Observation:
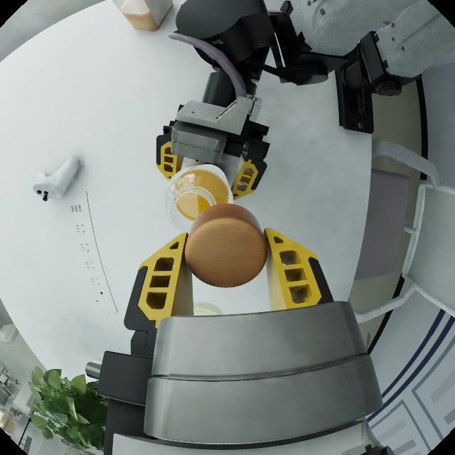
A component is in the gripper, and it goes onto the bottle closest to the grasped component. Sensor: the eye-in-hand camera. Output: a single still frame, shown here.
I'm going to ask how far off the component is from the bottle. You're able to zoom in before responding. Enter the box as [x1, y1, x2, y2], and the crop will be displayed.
[160, 110, 370, 320]
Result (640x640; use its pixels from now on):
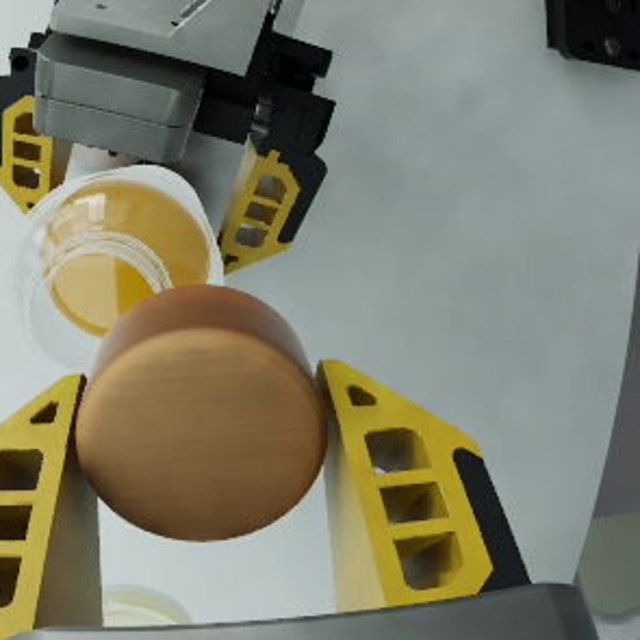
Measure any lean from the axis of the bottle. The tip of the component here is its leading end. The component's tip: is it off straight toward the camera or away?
Toward, by 7.8°.
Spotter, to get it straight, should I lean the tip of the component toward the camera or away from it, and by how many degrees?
Away from the camera, 7.8°
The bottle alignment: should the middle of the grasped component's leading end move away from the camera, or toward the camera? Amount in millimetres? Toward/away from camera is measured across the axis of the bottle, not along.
9 mm toward
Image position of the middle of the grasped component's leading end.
[200, 385]
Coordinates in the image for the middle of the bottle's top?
[95, 317]
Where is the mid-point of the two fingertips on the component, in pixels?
[199, 375]
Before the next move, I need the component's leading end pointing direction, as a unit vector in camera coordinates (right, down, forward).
[-0.02, -0.44, 0.90]
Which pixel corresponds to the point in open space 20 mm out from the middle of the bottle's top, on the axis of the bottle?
[82, 341]
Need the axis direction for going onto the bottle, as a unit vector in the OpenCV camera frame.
[-0.04, -0.31, 0.95]
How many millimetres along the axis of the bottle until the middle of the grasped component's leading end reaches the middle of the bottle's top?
9 mm
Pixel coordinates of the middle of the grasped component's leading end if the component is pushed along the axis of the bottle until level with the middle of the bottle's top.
[199, 372]
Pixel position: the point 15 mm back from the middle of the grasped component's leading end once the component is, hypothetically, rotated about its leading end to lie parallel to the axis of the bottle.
[202, 410]
